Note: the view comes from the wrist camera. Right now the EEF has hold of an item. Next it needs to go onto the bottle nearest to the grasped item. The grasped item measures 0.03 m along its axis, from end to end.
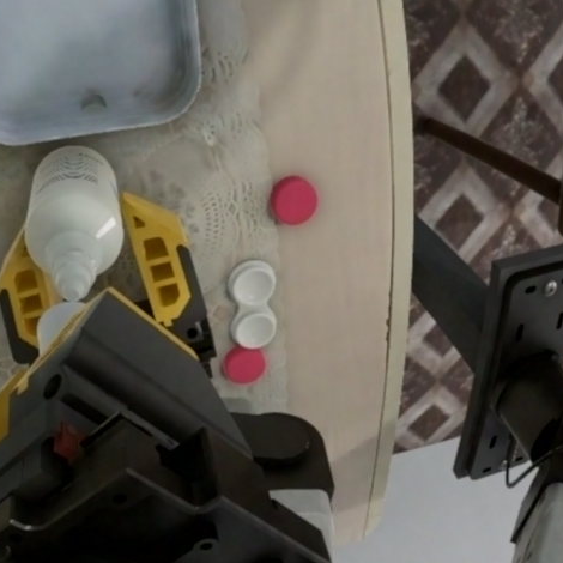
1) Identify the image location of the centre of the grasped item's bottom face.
x=72, y=330
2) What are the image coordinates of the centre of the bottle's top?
x=73, y=295
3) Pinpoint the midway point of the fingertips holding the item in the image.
x=65, y=354
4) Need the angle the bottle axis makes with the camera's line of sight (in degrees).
31
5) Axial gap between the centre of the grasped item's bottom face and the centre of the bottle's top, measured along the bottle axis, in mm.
19.4 mm
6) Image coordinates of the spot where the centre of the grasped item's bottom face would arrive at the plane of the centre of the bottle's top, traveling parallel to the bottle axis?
x=72, y=301
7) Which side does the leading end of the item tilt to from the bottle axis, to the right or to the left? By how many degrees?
1 degree left
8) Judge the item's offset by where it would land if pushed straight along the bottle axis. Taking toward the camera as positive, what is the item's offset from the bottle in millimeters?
-2.5 mm
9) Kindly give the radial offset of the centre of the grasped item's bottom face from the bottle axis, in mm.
2.6
